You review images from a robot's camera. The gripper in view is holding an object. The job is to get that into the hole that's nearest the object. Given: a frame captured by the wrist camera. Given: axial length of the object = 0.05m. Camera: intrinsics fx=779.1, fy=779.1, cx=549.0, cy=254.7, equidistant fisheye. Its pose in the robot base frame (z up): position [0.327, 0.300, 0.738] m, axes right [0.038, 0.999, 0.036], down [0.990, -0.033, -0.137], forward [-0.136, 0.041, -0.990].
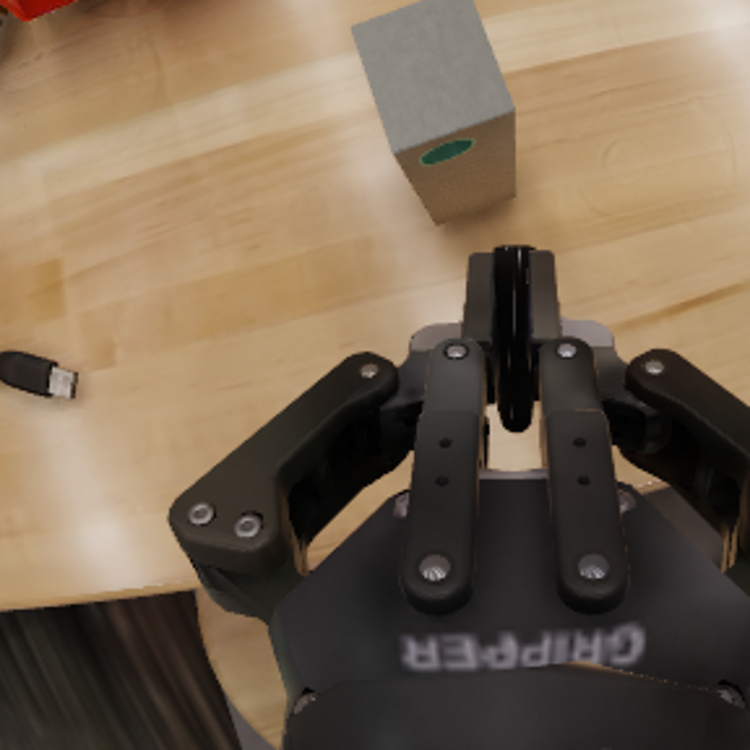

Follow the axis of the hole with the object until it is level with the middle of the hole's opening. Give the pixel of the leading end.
(474, 142)
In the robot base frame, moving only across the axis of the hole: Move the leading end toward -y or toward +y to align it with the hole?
-y
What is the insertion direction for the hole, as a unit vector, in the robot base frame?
[-0.95, -0.32, 0.00]
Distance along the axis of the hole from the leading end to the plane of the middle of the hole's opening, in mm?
31.5 mm
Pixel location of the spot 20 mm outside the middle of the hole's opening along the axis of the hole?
(470, 218)
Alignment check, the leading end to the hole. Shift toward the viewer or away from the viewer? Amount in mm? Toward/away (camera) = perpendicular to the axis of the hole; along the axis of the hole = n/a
Hard to tell from this view: probably between 4.0 mm toward and 8.0 mm away. A closer look or another angle would help.
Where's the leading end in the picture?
(513, 247)
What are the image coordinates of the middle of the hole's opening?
(446, 152)
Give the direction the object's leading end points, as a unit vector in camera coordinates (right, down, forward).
[-0.02, -0.99, 0.10]
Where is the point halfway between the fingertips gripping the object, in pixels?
(512, 282)
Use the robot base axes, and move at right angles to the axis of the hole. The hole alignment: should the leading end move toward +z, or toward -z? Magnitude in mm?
Hard to tell from this view: somewhere between 8.0 mm -z and 3.0 mm +z. I'd look again from closer, or from another side.
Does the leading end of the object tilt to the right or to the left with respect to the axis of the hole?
Right
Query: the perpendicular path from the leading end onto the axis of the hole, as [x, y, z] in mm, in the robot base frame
[2.6, -7.9, 0.9]
